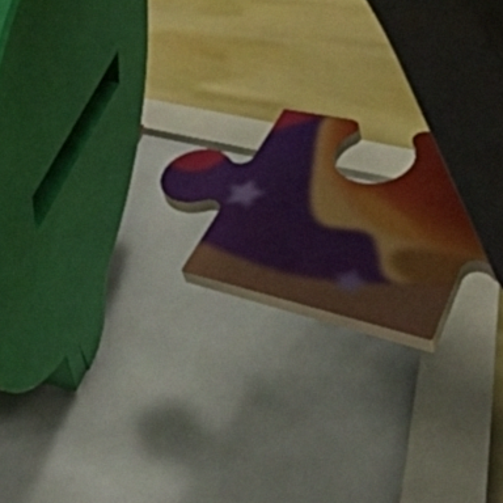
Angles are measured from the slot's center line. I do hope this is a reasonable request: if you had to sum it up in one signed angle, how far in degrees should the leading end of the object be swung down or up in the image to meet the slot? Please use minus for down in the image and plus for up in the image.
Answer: -1.5°

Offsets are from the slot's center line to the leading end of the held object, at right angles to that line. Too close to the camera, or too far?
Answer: Too far.

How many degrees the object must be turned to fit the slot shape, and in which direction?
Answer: 7.7° clockwise

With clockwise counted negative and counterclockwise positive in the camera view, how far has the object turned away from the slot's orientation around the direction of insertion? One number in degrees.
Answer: +7.7°

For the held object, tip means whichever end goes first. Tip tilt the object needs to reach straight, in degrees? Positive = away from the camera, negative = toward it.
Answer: -18.9°

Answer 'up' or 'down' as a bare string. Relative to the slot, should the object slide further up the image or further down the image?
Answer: up

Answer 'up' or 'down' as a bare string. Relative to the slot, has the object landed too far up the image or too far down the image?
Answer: down
